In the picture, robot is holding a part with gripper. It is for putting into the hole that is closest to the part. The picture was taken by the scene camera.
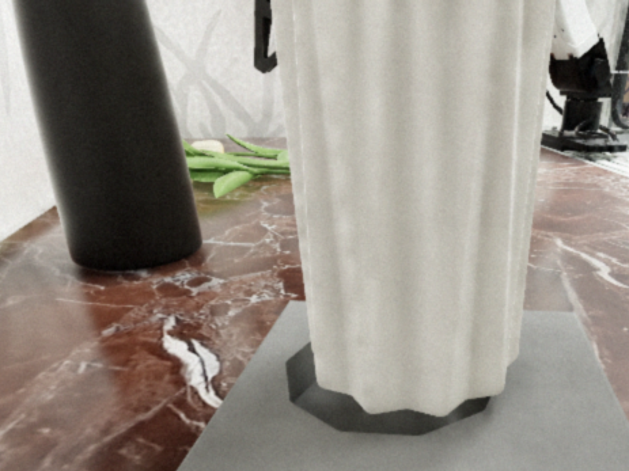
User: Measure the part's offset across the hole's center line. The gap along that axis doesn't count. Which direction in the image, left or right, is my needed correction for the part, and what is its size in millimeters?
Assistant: Left, 8.6 mm
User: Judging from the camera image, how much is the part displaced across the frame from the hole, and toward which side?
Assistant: 8.6 mm toward the right
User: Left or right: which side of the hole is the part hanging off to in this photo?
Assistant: right
